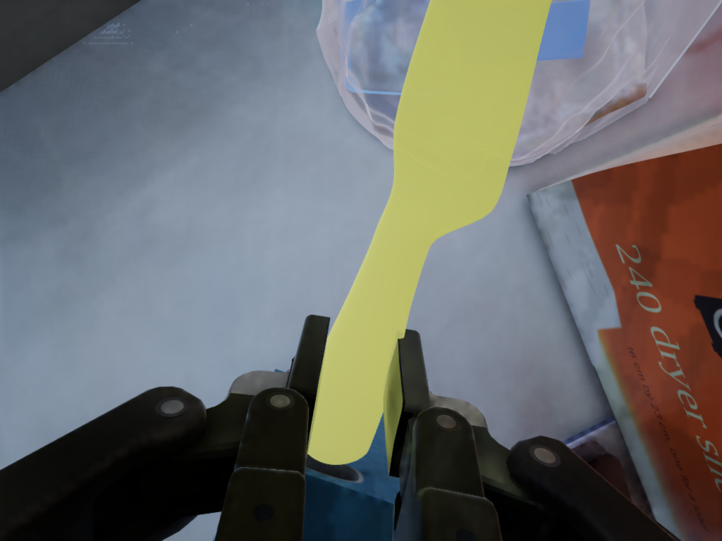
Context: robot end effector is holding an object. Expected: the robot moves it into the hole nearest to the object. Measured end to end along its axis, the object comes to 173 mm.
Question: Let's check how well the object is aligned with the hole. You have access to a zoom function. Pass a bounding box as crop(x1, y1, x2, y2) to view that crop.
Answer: crop(190, 230, 460, 500)
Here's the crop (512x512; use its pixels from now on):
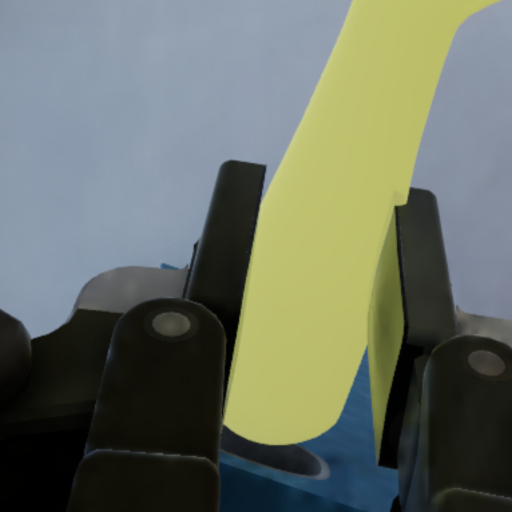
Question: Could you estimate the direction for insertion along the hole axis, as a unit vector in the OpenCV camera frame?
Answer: [-0.38, 0.92, 0.07]
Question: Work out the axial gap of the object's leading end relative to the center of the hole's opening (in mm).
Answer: 2.3 mm
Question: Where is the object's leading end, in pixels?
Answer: (260, 437)
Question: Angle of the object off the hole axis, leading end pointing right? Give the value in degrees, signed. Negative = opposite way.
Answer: 2
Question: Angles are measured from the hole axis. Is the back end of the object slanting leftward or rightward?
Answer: It slants leftward.
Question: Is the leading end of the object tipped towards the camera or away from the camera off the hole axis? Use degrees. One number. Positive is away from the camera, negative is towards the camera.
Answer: 28
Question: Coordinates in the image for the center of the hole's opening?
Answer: (245, 440)
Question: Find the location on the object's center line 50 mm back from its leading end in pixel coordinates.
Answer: (337, 228)
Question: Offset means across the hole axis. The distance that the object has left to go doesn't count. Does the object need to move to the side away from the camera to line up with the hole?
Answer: Yes
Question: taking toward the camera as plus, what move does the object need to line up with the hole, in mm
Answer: -1.5 mm
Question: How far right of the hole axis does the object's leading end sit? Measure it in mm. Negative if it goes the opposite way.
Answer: 2.2
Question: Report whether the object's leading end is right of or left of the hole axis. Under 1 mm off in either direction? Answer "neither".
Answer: right
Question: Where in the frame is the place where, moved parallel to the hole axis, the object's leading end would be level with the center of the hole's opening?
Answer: (255, 449)
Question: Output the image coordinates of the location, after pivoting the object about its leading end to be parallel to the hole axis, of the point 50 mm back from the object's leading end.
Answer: (369, 173)
